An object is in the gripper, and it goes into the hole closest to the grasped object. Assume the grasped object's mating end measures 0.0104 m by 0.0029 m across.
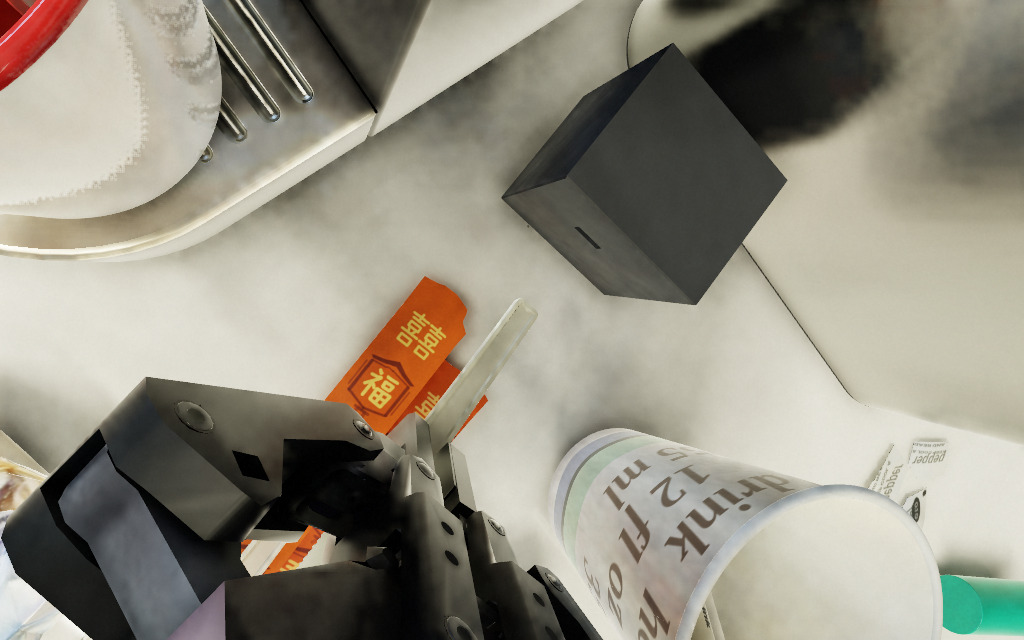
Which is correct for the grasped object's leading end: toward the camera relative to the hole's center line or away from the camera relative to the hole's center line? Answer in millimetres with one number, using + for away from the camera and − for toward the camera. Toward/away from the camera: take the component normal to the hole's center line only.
0

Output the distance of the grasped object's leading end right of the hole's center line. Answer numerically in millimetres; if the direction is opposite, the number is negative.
-2

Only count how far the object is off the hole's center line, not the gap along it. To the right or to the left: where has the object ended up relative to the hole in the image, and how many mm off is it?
To the left, 2 mm

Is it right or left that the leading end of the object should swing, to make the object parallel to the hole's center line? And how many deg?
2 degrees right

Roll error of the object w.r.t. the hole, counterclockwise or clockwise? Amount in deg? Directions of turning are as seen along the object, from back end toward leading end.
2 degrees counterclockwise

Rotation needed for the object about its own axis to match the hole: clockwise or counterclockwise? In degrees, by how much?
2 degrees clockwise

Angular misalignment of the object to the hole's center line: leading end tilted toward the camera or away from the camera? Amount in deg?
11 degrees away

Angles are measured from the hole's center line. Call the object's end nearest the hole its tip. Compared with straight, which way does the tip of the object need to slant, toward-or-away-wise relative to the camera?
Toward the camera
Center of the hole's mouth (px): (587, 237)
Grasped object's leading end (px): (528, 305)
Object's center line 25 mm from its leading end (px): (486, 363)
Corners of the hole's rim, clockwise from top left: (573, 227), (578, 226), (601, 248), (596, 248)
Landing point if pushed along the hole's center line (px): (584, 234)
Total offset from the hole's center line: 2 mm
